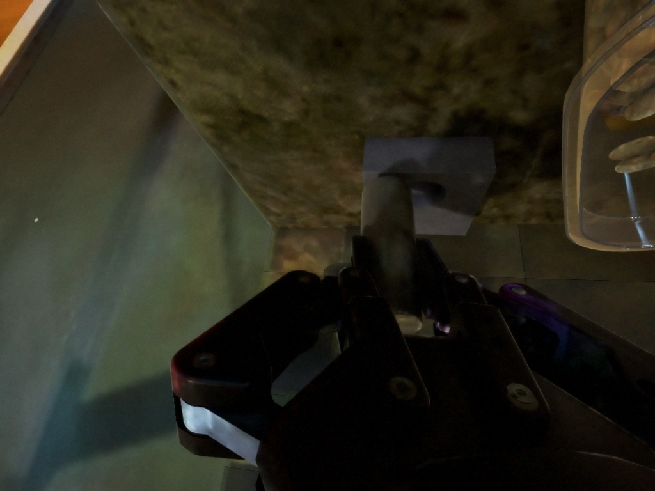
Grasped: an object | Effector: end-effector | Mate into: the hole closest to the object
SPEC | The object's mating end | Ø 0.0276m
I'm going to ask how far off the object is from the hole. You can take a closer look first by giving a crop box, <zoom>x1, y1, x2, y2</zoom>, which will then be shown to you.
<zoom>260, 50, 530, 320</zoom>
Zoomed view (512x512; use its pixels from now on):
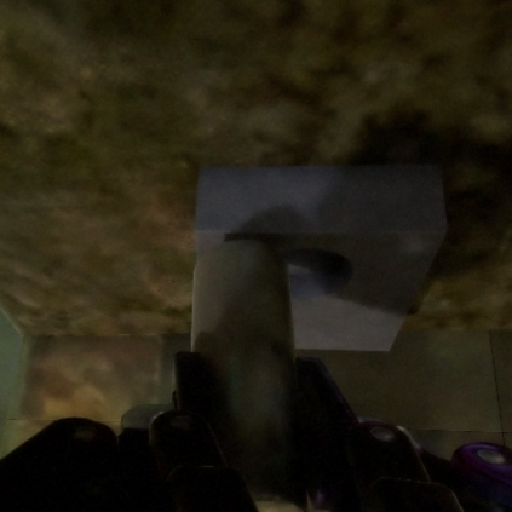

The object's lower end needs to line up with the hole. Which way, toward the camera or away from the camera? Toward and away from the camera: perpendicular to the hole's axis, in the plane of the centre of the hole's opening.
Away

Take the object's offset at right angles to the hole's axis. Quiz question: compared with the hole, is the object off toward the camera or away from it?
Toward it

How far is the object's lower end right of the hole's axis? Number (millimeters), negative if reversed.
-19

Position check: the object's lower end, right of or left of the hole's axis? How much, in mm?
Left, 19 mm

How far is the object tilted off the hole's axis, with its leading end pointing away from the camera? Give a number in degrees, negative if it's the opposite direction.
+10.5

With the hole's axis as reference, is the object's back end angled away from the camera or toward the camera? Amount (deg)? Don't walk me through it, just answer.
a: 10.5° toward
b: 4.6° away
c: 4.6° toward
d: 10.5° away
a

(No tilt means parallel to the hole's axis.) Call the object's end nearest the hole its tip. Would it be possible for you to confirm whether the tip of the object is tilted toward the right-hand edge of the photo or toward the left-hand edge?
It is tilted toward the left-hand edge.

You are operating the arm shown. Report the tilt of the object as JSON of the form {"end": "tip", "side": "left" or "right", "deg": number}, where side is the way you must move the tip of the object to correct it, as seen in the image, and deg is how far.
{"end": "tip", "side": "right", "deg": 3.2}

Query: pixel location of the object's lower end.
(240, 272)

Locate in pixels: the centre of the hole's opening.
(304, 275)

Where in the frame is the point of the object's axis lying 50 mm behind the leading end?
(244, 417)

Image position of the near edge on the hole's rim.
(306, 247)

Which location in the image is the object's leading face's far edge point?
(242, 303)

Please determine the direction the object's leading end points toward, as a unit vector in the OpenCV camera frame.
[0.08, -0.82, 0.57]

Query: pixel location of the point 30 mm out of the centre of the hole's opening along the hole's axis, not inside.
(304, 358)

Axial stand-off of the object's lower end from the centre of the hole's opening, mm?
12 mm

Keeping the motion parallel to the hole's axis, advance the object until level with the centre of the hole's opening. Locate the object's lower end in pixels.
(242, 238)

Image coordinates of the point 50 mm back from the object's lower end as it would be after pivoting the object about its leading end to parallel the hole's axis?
(234, 433)

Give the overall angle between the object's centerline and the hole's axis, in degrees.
11.0°
